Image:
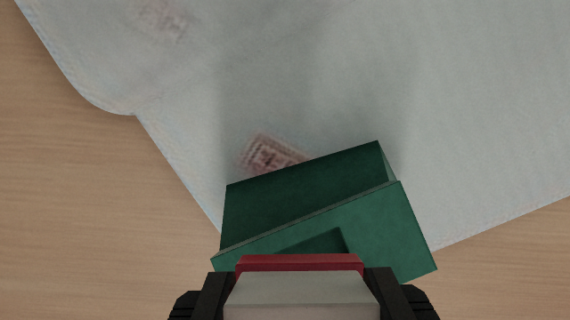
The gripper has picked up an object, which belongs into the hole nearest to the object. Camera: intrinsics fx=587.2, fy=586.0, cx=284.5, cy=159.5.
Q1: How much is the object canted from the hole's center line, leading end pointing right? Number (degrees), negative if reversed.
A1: 0
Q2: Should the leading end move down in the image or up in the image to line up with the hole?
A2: down
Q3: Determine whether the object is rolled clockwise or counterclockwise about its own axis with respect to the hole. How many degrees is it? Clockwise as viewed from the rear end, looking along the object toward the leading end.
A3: 22 deg clockwise
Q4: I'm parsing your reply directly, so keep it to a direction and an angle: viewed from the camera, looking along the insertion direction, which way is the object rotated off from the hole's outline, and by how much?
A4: clockwise 22°
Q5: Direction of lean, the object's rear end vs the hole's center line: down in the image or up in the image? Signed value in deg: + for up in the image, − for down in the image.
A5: -1
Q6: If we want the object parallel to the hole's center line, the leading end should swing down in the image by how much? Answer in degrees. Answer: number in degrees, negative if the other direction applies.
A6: 1
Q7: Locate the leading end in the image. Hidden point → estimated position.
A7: x=299, y=281
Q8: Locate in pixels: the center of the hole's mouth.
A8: x=299, y=274
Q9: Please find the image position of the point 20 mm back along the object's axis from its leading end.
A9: x=300, y=294
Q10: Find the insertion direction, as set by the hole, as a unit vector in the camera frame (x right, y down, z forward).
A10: [0.02, 0.04, 1.00]
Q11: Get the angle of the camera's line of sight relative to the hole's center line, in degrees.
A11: 9
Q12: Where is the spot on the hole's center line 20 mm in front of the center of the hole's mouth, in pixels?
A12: x=299, y=283
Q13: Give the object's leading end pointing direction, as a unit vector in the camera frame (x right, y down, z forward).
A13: [0.02, 0.02, 1.00]
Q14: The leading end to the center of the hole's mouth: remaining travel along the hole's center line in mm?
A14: Hard to tell from nearly end-on: about 12 to 36 mm. A side view would help.
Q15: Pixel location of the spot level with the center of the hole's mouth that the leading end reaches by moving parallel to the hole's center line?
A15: x=299, y=268
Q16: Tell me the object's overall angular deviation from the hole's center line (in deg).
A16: 1
